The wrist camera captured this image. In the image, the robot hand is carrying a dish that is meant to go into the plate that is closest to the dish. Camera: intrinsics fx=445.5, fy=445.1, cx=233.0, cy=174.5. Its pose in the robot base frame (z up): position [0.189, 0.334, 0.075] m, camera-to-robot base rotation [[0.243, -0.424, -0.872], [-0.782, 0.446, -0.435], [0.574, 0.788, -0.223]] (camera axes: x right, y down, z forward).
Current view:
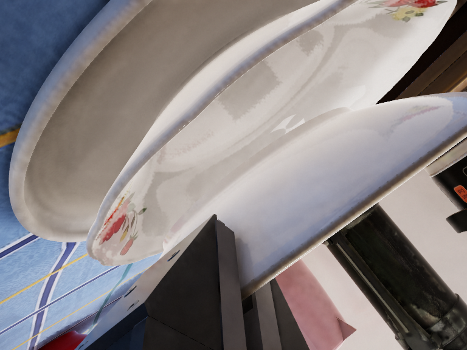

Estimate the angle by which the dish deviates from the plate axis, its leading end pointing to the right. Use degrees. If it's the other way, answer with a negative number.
0

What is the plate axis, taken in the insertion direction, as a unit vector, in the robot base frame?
[0.00, 0.00, -1.00]

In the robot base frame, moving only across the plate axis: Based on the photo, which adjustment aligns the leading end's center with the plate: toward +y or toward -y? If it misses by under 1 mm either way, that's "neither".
-y

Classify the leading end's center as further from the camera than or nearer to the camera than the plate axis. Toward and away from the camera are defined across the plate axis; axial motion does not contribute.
nearer

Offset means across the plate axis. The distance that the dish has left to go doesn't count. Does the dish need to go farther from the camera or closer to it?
Farther from the camera, by 9 mm.

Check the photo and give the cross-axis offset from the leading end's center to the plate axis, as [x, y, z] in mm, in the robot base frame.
[0.8, -18.5, 0.0]

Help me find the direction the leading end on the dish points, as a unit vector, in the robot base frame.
[0.00, 0.00, -1.00]

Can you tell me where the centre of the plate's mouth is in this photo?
(278, 145)

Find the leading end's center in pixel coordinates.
(259, 182)

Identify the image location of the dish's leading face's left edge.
(169, 250)

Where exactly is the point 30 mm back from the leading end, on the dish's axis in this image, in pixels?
(303, 242)

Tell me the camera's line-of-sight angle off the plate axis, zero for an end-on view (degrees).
78°

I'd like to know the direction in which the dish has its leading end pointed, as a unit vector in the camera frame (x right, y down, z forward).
[-0.57, -0.79, 0.22]

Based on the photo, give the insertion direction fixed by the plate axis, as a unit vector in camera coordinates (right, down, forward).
[-0.57, -0.79, 0.22]

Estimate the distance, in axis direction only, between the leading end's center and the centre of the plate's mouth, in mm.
10 mm

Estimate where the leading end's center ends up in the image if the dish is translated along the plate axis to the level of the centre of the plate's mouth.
(246, 164)

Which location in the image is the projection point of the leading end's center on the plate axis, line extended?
(292, 162)

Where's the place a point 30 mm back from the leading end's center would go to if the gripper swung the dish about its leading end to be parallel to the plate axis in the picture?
(303, 242)
